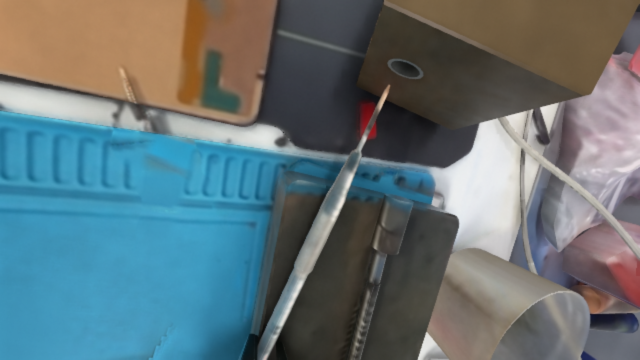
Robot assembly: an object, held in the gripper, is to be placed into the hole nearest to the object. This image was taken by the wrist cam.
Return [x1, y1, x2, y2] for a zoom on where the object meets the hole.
[330, 50, 450, 170]
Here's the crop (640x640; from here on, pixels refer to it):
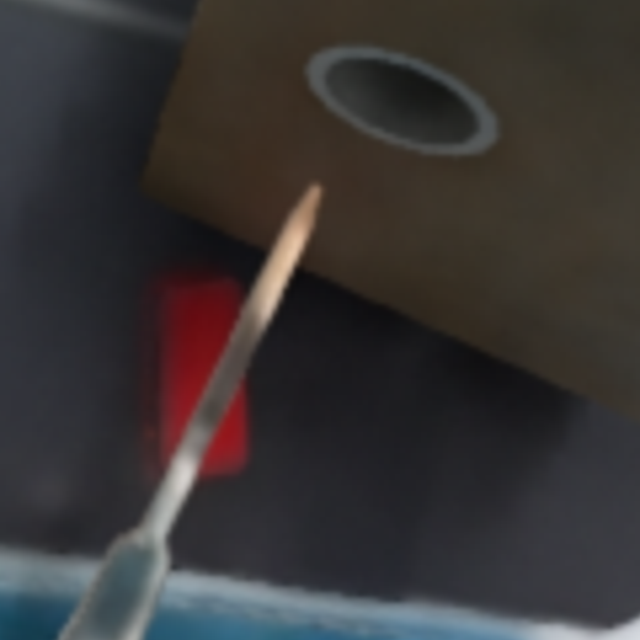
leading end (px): (317, 185)
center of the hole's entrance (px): (400, 103)
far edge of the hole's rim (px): (385, 132)
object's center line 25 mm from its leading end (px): (142, 555)
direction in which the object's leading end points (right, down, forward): [0.41, -0.90, -0.15]
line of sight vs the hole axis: 68°
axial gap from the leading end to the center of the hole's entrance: 5 mm
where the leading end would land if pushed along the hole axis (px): (351, 112)
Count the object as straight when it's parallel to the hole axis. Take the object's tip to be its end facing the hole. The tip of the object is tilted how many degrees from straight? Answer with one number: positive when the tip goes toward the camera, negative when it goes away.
+4°
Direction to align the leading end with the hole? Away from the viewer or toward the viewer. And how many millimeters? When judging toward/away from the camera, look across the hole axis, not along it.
toward, 4 mm
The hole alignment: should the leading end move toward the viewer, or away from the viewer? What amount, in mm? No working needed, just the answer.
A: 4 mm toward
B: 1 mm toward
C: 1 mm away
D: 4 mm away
A
